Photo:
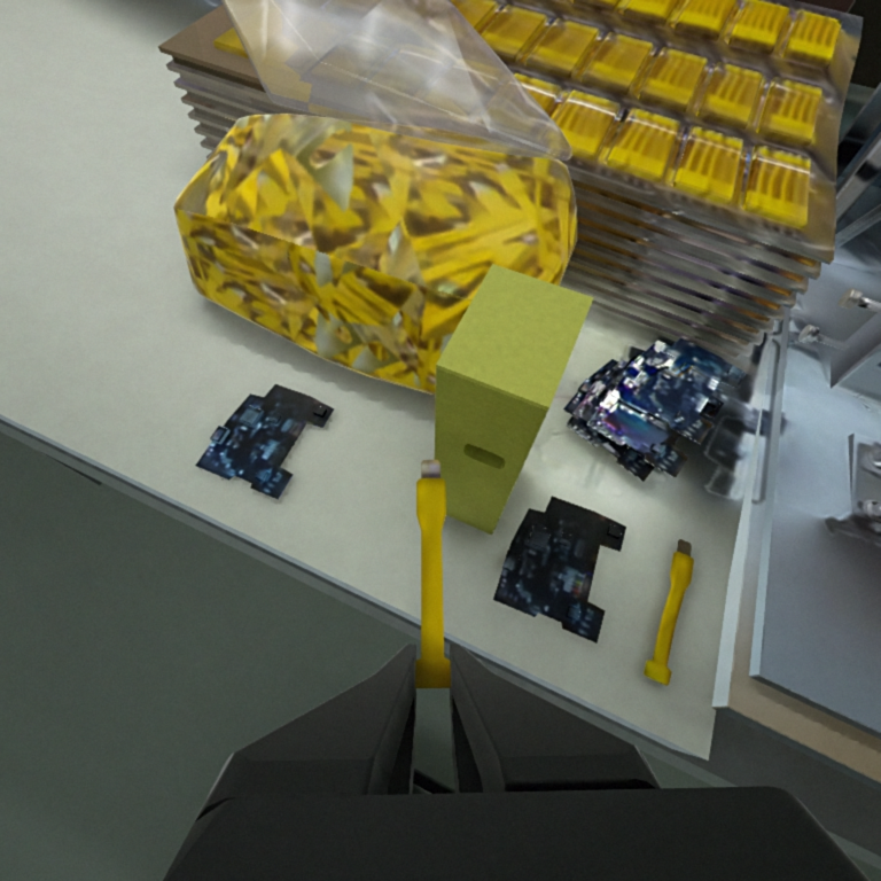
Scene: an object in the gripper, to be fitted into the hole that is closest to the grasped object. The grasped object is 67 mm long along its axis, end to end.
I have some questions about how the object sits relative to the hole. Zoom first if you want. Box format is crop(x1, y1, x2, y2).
crop(280, 320, 540, 580)
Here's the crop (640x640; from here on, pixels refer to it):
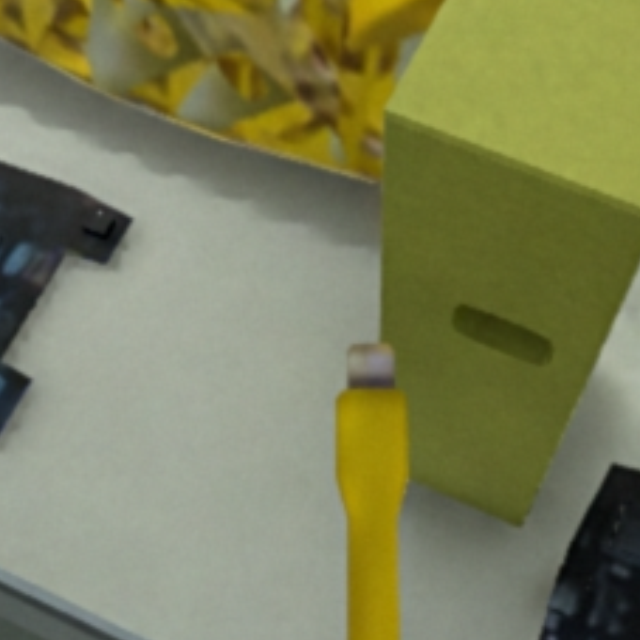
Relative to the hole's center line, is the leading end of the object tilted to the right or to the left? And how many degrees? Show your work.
Leading end at (370, 345)
30 mm back along its center line: (372, 566)
If it were straight, that would be at (269, 544)
The difference has a component of 102.4 px to the right
At about 8.04 px/mm, that's 102.4 / 8.04 = 12.7 mm
Its back end leans asin(12.7 / 30) = 25° that way, so its leading end points to the left
Answer: Left, 25°
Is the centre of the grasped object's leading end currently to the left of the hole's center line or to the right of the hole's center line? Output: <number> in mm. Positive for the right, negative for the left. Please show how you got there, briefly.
Leading end at (370, 345), hole at (502, 335)
Gap along the axis ≈ 11.0 mm
Pushed straight in, it lands at (403, 280)
Its miss has a component of 112.4 px to the left
Scale that way ≈ 7.12 px/mm
Offset = 112.4 / 7.12 = 15.8 mm
Answer: -15.8
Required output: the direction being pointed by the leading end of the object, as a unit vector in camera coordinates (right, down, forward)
[-0.02, -0.89, 0.45]
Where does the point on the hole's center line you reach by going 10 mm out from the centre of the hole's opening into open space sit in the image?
(475, 395)
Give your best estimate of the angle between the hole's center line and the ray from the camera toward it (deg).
65°
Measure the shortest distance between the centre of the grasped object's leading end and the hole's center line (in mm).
16.0 mm
